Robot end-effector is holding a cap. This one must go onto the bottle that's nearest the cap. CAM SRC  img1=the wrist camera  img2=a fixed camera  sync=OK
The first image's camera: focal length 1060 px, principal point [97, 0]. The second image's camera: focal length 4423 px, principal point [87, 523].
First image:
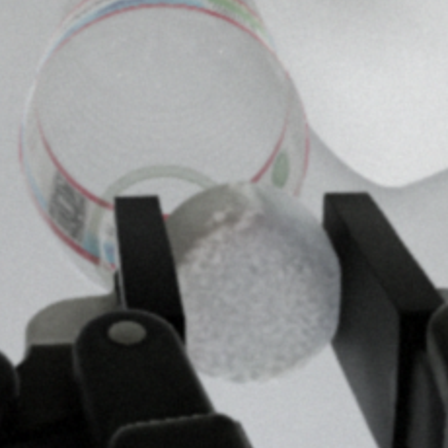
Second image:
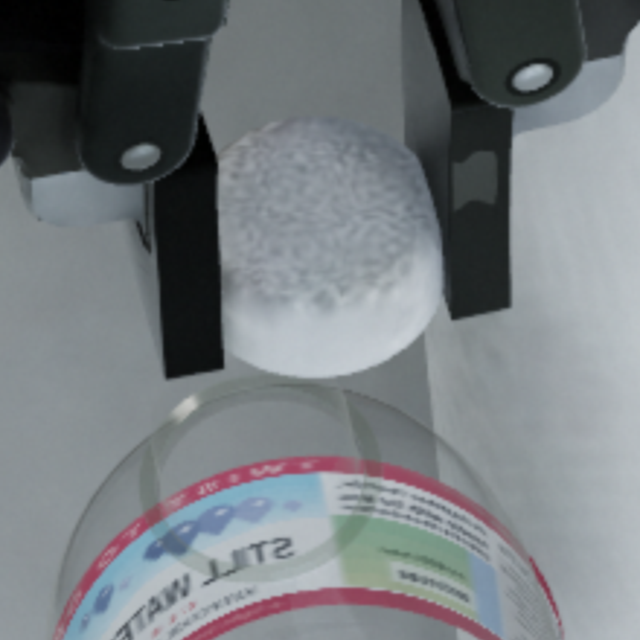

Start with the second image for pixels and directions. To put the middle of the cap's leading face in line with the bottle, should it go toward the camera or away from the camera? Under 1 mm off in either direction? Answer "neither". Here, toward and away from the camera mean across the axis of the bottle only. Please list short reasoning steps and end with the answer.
The second image: leading end at [315, 274], bottle at [249, 425]
The first image: leading end at [238, 266], bottle at [166, 265]
Let g be the gap along the axis, d the offset away from the second image's camera, and s the offset to the right in the second image
s ≈ 10.4 mm
In the second image it looks 14.7 mm out along the axis: 0.55 g + 0.83 d - 0.02 s = 14.7
In the first image it looks 0.2 mm out along the axis: 0.45 g - 0.89 d + 0.09 s = 0.2
Solving: g = 14.7 mm, d = 8.2 mm
Final answer: toward
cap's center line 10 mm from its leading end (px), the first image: [250, 298]
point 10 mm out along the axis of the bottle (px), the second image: [238, 376]
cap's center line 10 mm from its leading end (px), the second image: [314, 219]
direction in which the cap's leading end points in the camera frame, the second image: [0.06, 0.55, 0.84]
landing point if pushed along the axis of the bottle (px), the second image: [329, 348]
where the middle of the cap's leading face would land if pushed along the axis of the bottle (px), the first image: [232, 226]
